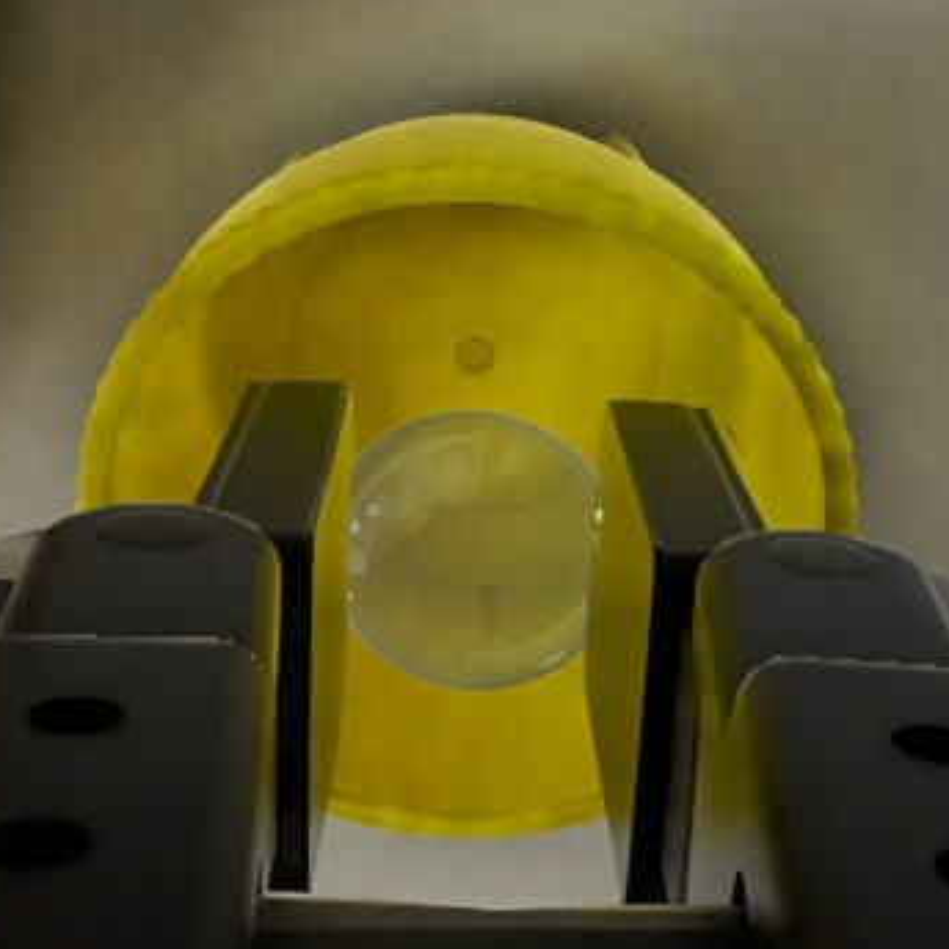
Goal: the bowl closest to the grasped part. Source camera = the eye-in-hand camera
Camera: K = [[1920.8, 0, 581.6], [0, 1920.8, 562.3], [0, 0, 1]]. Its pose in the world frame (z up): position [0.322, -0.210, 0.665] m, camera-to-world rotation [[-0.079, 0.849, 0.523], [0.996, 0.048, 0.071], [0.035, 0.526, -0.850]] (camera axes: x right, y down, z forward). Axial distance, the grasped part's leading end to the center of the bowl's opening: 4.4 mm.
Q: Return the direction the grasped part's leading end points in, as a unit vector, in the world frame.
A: [0.12, 0.00, -0.99]
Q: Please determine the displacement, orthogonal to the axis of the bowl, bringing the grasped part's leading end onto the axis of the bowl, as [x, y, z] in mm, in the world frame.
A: [2.9, -0.2, 0.0]
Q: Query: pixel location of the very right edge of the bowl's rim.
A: (825, 551)
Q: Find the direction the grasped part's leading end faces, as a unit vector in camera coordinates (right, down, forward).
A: [-0.05, -0.42, 0.91]
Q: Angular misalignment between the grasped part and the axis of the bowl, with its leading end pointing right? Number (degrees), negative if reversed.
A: 0
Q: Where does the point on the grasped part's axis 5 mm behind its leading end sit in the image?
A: (474, 568)
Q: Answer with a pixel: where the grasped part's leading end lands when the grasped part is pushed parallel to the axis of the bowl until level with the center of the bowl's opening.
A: (475, 509)
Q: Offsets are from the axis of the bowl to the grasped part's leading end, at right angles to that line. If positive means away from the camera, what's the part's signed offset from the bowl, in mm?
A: -2.9 mm
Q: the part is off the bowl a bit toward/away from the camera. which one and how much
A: toward, 2.9 mm
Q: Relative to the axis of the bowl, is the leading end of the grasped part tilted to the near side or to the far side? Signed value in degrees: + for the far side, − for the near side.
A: +7
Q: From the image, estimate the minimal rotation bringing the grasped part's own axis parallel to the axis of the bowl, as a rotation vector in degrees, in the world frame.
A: [0, 7, 0]
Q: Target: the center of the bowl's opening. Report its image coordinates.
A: (470, 542)
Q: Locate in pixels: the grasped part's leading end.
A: (474, 539)
